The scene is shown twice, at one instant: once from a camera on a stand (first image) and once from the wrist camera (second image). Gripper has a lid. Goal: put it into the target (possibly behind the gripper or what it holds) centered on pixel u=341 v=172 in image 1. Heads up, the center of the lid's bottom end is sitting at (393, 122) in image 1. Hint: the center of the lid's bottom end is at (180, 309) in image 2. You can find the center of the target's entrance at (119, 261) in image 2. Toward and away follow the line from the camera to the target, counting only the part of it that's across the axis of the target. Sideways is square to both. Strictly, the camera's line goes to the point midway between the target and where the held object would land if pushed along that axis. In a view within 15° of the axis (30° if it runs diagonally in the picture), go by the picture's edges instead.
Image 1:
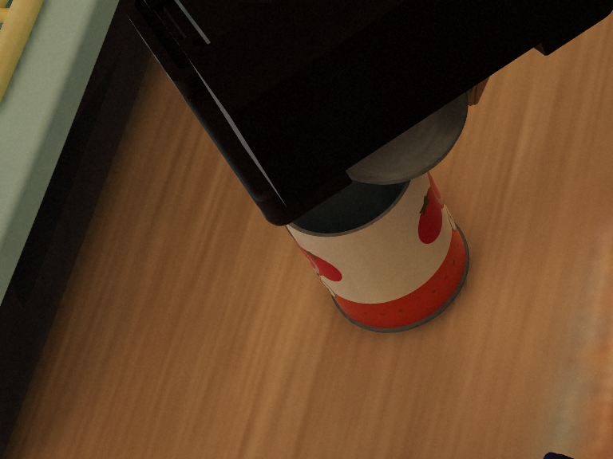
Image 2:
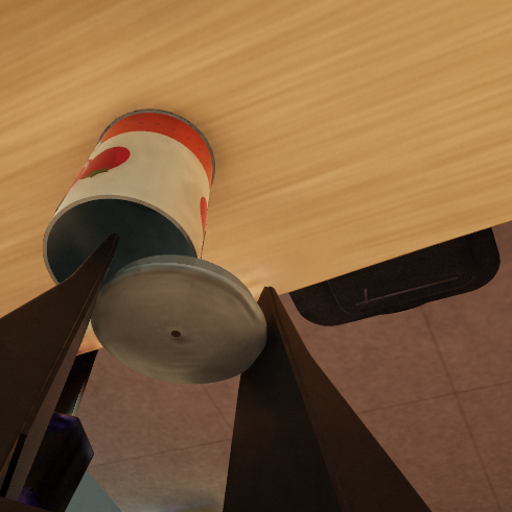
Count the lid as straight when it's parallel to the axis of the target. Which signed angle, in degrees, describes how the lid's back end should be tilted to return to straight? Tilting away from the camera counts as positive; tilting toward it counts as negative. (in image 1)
+5.7°
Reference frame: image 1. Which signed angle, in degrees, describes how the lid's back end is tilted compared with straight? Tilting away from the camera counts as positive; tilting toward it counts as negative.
-5.7°
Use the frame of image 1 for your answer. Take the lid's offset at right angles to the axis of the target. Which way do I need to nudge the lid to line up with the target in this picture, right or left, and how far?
Left, 19.9 mm
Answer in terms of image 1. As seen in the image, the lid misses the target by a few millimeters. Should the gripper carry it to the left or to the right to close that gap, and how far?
To the left, 19.9 mm
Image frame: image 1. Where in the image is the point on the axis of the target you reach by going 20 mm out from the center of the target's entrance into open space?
(319, 133)
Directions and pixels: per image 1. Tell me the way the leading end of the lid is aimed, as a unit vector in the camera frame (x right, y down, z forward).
[0.28, 0.46, 0.84]
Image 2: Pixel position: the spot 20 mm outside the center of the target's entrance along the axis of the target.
(100, 316)
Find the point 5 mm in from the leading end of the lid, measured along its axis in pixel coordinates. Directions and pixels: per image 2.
(178, 325)
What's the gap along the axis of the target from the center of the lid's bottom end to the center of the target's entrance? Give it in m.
0.0077 m
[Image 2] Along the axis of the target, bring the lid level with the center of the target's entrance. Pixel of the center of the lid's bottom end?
(184, 289)
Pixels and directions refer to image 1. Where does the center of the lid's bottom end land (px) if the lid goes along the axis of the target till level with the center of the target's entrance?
(400, 137)
